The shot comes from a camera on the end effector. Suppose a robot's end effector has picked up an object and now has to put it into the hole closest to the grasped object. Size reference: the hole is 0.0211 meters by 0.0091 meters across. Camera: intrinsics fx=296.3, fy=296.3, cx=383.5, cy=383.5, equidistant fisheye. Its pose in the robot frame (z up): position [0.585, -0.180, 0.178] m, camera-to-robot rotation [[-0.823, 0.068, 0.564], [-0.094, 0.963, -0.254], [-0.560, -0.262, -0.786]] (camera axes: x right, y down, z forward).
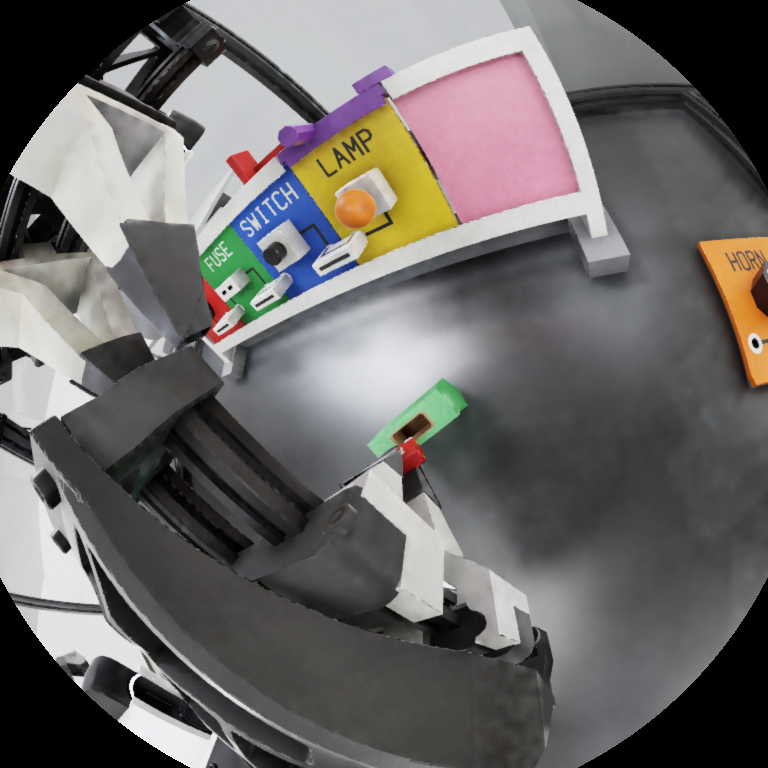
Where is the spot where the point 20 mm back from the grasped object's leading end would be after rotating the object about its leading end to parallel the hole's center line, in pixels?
(387, 461)

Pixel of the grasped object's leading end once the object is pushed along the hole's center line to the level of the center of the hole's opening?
(400, 441)

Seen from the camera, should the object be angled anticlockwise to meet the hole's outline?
Yes

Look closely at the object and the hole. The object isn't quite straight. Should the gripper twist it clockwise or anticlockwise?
anticlockwise

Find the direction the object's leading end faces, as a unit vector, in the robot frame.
[0.57, -0.46, -0.69]

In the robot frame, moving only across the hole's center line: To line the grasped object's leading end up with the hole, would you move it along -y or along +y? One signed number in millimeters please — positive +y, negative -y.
-5.4

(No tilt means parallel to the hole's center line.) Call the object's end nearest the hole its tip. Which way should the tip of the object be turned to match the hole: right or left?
Right

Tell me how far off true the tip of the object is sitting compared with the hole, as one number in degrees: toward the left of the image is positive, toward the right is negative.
19°

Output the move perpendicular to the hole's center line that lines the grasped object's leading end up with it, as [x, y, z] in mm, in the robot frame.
[-6.4, -5.4, 0.6]

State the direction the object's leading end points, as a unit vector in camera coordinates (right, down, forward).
[-0.04, -0.22, 0.97]

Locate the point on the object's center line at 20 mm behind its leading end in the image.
(402, 463)

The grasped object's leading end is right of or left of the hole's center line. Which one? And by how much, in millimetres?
Left, 5.7 mm

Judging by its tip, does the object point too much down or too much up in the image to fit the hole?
up

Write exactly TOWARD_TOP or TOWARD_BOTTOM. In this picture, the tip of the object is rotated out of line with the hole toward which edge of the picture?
TOWARD_TOP

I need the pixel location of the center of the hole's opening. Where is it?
(411, 431)

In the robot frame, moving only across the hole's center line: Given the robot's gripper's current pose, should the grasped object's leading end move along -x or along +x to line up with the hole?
-x

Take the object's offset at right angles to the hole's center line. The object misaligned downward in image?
Yes

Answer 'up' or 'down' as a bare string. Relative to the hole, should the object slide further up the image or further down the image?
up

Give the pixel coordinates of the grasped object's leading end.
(398, 445)

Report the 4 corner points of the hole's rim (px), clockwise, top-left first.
(391, 436), (421, 412), (432, 425), (402, 449)
